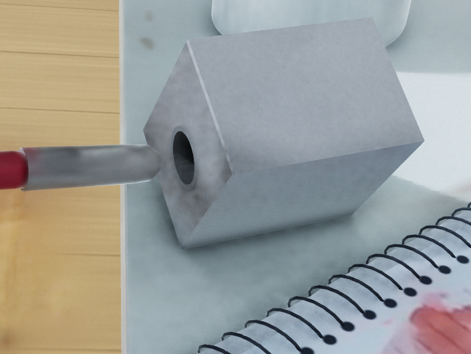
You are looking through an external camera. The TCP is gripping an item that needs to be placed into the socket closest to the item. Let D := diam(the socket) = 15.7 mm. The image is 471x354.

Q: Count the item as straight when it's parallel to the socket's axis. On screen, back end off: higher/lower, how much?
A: Higher, 6°
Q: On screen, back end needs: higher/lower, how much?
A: Lower, 6°
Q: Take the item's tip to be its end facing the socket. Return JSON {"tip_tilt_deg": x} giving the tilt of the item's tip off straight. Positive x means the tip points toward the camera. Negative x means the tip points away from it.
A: {"tip_tilt_deg": -5}
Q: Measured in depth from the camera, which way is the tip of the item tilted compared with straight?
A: Away from the camera
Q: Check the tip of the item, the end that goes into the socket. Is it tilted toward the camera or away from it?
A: Away from it
